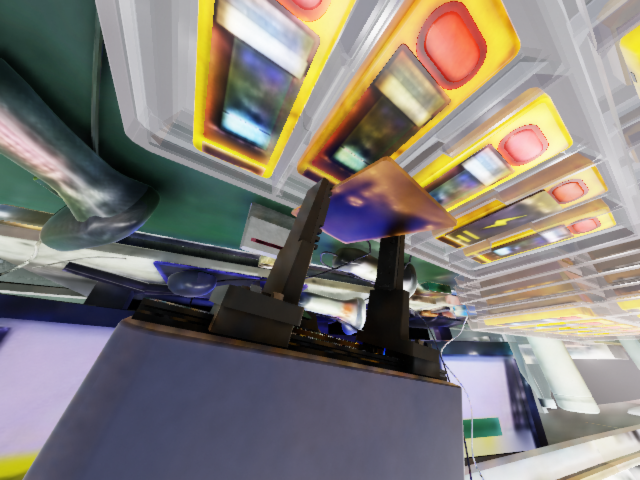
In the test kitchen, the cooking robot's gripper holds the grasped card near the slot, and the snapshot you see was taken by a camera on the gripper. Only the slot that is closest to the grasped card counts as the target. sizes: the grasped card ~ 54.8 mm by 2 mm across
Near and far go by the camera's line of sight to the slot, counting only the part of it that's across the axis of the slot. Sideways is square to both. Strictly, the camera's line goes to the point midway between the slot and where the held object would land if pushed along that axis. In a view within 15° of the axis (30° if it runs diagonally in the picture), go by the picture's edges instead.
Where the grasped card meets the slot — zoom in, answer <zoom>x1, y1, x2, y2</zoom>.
<zoom>170, 70, 450, 350</zoom>
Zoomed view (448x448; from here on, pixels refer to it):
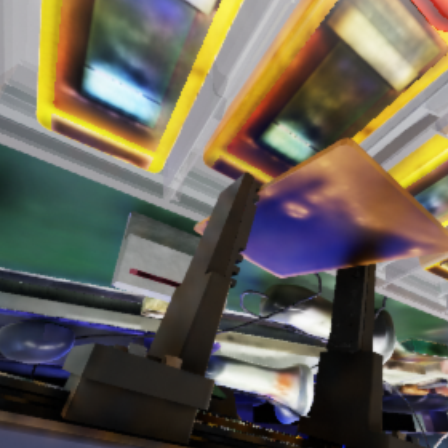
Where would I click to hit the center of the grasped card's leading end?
(240, 254)
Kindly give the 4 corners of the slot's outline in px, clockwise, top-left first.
(137, 270), (210, 293), (210, 297), (136, 275)
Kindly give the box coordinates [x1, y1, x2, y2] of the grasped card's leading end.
[192, 226, 280, 278]
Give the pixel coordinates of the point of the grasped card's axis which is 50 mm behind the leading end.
(312, 231)
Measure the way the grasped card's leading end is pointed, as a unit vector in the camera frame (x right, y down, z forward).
[-0.53, 0.12, 0.84]
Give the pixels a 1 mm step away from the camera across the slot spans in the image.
1.3
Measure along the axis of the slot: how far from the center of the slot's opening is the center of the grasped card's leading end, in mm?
Can't tell exactly from this far: roughly 69 to 93 mm. A closer look would help.
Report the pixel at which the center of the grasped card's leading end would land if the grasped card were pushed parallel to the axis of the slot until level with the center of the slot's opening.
(176, 283)
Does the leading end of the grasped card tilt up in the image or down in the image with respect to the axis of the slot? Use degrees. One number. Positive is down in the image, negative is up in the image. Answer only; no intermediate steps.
-4
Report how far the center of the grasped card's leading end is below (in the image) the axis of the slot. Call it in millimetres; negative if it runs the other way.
-0.5
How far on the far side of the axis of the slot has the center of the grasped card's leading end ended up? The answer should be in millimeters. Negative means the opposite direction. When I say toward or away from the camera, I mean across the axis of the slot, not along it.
0.7
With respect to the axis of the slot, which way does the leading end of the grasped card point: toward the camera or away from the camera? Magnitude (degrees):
Away, 4°
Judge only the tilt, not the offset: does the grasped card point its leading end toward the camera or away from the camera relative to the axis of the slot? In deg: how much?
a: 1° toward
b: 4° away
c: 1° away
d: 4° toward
b
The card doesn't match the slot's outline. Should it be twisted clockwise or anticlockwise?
anticlockwise
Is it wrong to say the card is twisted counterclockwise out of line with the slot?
Yes
